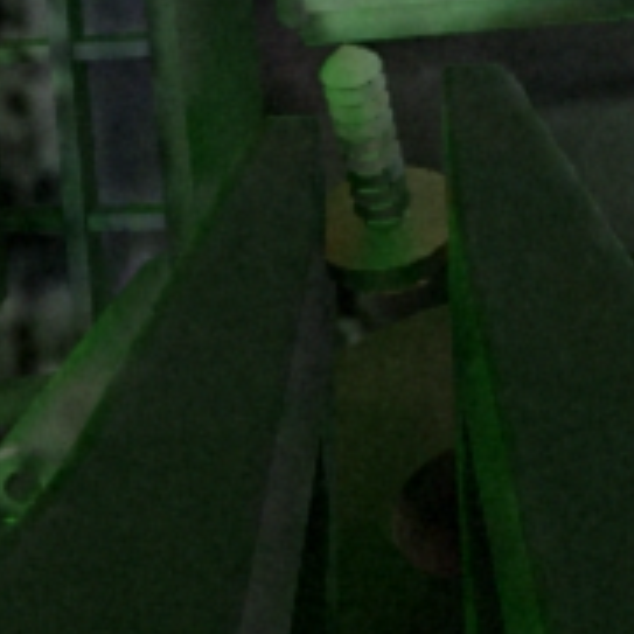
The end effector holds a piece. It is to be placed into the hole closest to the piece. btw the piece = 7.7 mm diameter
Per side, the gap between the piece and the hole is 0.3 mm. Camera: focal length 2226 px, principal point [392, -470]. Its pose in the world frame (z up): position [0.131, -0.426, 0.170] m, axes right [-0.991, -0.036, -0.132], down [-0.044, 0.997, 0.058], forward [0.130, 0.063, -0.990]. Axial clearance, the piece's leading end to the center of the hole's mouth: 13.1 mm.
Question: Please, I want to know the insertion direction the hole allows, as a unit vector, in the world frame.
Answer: [-0.26, 0.90, -0.36]

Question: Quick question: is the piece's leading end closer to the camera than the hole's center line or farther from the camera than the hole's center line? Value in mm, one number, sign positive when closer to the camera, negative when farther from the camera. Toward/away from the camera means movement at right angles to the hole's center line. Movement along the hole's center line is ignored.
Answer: -4.0

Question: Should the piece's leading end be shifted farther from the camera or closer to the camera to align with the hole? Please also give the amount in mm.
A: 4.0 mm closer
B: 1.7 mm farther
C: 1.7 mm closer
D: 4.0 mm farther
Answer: A

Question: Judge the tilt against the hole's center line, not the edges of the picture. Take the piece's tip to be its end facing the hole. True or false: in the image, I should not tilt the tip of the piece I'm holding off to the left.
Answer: True

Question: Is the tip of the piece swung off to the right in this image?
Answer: No.

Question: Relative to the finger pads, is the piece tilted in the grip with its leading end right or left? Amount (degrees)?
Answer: 9° right

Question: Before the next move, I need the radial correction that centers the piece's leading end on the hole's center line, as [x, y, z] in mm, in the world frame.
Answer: [-0.8, 1.3, 3.7]

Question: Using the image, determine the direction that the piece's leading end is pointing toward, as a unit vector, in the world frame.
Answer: [-0.18, 0.93, -0.33]

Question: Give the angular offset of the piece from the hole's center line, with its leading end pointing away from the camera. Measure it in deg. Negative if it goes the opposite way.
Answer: -1

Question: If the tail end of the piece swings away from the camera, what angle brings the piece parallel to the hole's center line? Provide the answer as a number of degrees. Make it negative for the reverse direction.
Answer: -1

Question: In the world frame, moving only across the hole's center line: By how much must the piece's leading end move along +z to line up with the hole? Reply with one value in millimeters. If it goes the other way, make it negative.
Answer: 3.7
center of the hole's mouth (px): [471, 506]
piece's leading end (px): [395, 258]
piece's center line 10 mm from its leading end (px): [356, 95]
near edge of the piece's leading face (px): [413, 307]
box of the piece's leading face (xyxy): [320, 207, 471, 312]
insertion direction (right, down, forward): [0.27, 0.88, 0.38]
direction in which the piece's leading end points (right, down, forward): [0.19, 0.91, 0.36]
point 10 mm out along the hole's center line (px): [418, 361]
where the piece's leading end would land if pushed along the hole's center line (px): [463, 446]
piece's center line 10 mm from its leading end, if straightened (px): [339, 102]
